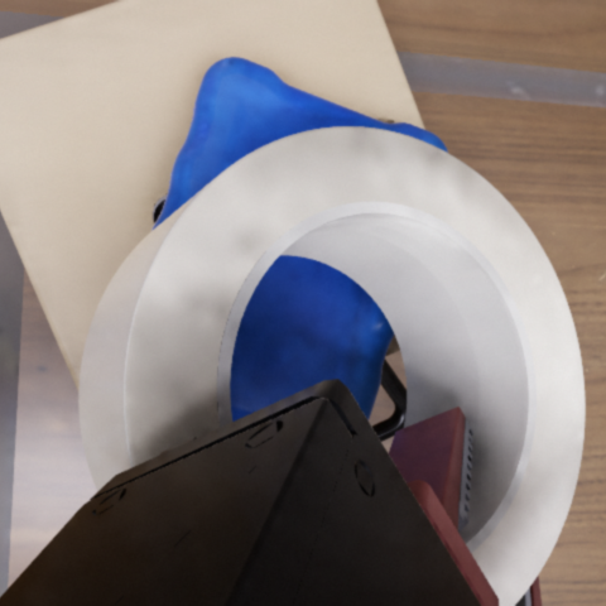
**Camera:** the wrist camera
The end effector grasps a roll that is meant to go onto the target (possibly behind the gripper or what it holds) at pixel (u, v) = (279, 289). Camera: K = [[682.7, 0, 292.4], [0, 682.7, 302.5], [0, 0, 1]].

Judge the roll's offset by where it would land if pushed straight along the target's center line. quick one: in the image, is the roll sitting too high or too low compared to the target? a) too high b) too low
b
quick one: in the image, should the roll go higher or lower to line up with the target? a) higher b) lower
a
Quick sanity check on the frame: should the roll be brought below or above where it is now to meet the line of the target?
Above
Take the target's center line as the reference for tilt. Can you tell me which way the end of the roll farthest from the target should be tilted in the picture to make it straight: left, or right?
Left
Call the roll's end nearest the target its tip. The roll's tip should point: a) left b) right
b
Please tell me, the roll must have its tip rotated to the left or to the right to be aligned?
To the right.
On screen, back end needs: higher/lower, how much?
Lower, 8°
